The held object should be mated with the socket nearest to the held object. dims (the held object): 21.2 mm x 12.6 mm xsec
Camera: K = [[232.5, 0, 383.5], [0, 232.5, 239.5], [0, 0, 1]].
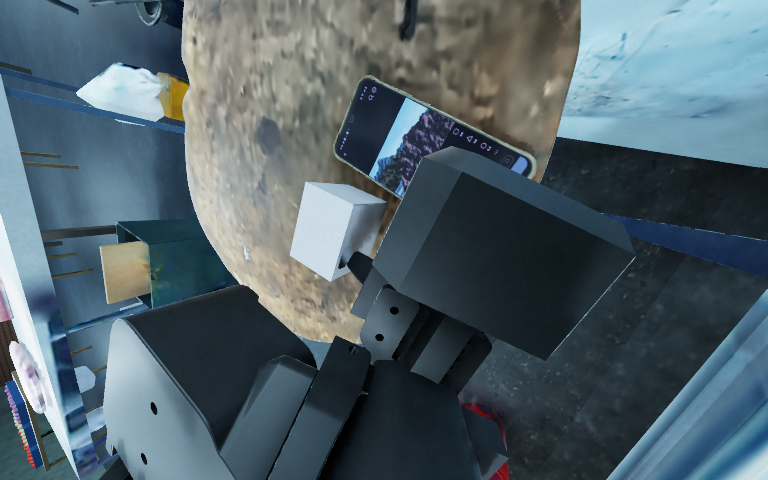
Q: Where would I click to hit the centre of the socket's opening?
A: (345, 257)
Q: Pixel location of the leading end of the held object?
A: (351, 258)
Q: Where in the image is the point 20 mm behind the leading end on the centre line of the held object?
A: (368, 271)
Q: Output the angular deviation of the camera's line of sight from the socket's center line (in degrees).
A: 64°
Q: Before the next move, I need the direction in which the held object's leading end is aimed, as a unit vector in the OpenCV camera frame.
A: [-0.72, -0.51, 0.48]
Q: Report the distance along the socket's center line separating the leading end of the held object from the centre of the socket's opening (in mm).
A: 5.2 mm
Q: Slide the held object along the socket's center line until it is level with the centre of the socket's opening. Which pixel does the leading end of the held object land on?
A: (347, 255)
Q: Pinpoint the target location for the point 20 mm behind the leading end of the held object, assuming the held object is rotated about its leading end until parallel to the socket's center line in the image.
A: (371, 269)
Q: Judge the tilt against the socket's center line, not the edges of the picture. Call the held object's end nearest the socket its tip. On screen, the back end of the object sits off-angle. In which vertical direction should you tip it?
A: Up
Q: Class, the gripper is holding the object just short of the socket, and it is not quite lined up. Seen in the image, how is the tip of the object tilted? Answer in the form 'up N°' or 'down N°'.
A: up 8°
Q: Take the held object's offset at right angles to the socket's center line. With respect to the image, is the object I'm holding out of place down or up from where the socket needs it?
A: up
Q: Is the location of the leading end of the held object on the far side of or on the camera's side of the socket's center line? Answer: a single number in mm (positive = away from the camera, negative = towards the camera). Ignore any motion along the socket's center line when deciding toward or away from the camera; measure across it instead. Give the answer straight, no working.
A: 1.1
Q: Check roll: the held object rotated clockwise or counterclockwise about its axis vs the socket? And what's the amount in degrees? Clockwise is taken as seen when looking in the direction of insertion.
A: clockwise, 21°
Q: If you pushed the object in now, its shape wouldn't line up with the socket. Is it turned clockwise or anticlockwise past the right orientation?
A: It's turned clockwise past it.
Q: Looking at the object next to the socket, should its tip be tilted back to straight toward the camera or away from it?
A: Its tip should be tilted back toward the camera.
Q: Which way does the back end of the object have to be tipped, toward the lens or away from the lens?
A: Away from the lens
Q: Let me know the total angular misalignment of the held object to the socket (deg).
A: 11°
